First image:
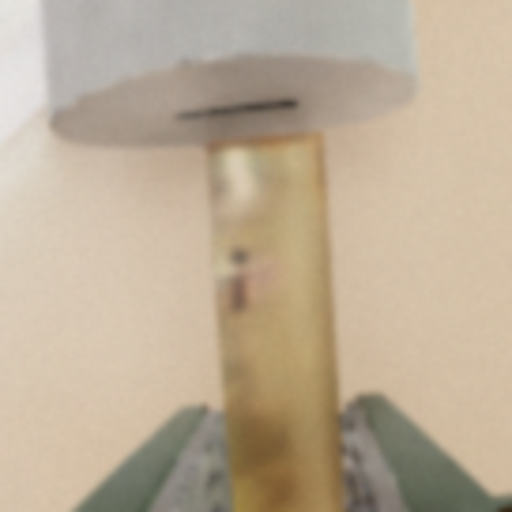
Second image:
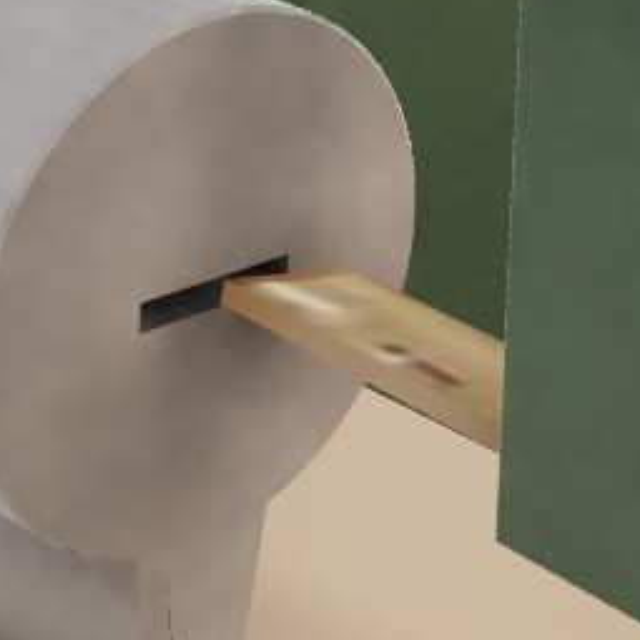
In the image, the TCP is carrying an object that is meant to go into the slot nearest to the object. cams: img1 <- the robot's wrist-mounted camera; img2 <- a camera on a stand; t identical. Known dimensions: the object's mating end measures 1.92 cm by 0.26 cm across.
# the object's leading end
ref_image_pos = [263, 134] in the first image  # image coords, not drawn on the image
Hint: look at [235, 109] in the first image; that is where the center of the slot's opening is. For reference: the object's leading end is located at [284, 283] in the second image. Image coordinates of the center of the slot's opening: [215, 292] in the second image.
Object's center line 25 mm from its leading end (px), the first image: [273, 280]
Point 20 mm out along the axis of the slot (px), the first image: [245, 222]
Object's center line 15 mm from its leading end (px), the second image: [389, 336]
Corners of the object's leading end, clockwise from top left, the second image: [218, 275], [351, 268], [346, 291], [213, 299]
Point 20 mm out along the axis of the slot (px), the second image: [356, 362]
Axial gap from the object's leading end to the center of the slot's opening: 5.4 mm
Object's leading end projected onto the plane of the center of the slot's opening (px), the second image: [247, 266]
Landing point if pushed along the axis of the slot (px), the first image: [261, 104]
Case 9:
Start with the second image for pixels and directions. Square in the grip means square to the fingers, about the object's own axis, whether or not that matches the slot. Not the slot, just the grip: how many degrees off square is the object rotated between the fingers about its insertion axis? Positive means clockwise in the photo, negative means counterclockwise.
13°
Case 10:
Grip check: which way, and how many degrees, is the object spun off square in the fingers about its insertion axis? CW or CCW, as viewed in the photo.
CW 13°
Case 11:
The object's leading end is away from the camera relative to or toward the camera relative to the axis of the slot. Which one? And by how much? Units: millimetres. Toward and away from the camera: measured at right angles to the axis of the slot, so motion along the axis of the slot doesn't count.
Away, 2.6 mm
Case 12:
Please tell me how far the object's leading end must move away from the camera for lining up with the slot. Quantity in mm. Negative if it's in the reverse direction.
-2.6
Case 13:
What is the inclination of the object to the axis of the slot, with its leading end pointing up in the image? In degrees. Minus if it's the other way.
1
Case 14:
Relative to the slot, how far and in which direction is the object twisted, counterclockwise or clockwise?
It's twisted 12° clockwise.
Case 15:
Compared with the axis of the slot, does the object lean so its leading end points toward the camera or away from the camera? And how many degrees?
Away, 1 degree
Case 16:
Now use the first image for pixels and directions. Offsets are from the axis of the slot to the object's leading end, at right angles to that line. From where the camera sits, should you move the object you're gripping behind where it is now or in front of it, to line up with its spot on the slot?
Behind
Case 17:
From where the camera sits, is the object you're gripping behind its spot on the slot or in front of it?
In front
